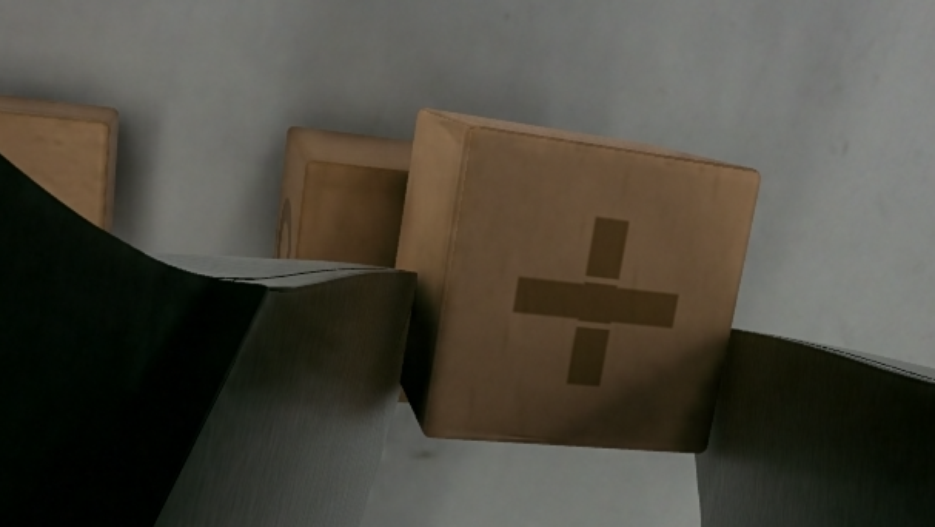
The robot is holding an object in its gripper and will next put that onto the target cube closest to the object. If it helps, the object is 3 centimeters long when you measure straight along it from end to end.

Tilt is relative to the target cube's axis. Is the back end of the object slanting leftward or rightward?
It slants leftward.
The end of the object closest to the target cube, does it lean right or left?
It leans right.
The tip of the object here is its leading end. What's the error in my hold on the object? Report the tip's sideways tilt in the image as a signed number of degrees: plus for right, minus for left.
2°
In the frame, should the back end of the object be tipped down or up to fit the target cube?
down
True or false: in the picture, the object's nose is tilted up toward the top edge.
False
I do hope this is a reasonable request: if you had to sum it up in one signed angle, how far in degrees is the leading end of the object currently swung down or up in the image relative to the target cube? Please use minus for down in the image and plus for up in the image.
-4°
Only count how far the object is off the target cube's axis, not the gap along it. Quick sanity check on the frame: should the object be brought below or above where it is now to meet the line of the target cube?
Below
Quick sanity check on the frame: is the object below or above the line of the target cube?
Above
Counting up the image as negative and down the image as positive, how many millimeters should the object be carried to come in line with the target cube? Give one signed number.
+5.9 mm
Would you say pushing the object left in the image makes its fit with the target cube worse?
No
